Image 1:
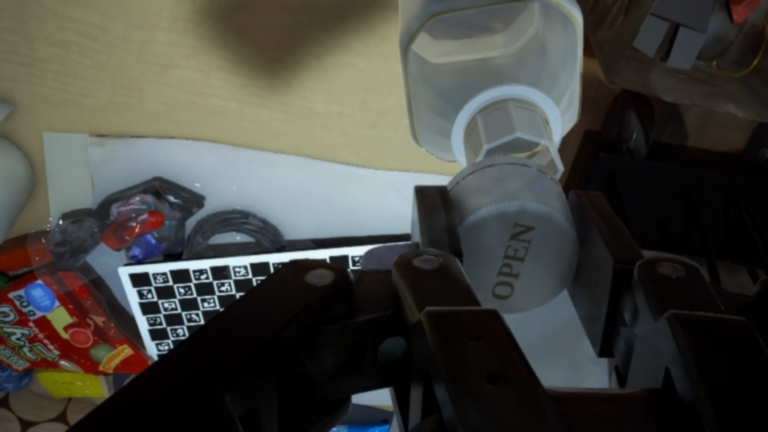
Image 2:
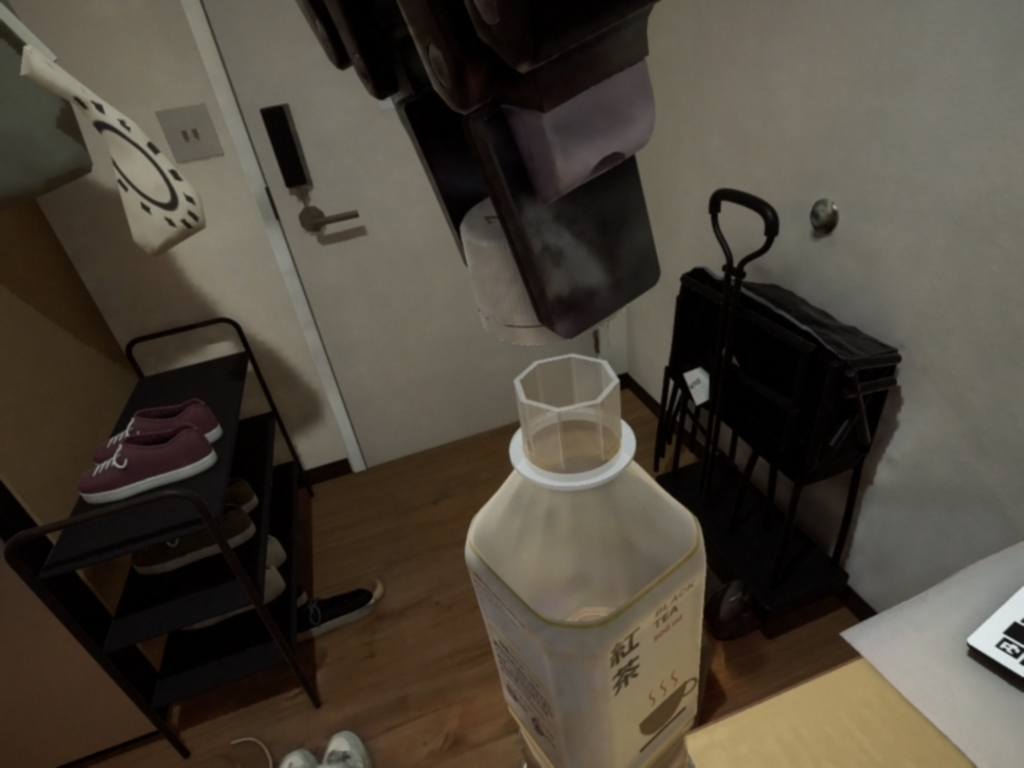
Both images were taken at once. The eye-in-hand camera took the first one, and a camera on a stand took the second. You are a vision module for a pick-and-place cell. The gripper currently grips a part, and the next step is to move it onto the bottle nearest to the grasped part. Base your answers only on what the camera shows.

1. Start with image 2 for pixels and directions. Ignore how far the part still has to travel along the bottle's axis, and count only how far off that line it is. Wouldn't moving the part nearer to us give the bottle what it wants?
No

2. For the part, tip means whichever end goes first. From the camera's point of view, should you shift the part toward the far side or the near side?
The far side

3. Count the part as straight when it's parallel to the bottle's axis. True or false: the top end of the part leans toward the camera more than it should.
True
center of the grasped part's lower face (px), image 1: (500, 213)
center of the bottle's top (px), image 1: (516, 172)
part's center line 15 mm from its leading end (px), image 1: (509, 246)
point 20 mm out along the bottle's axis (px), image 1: (528, 217)
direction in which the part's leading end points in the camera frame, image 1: [0.01, -0.50, 0.86]
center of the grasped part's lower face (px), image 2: (555, 302)
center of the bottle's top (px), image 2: (564, 380)
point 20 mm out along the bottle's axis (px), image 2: (557, 305)
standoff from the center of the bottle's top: 25 mm
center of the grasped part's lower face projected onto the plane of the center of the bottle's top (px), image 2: (565, 402)
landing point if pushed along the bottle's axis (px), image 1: (488, 157)

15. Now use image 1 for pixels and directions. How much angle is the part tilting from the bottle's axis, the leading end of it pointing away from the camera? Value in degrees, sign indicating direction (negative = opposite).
6.8

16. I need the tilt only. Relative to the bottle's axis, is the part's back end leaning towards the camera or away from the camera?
towards
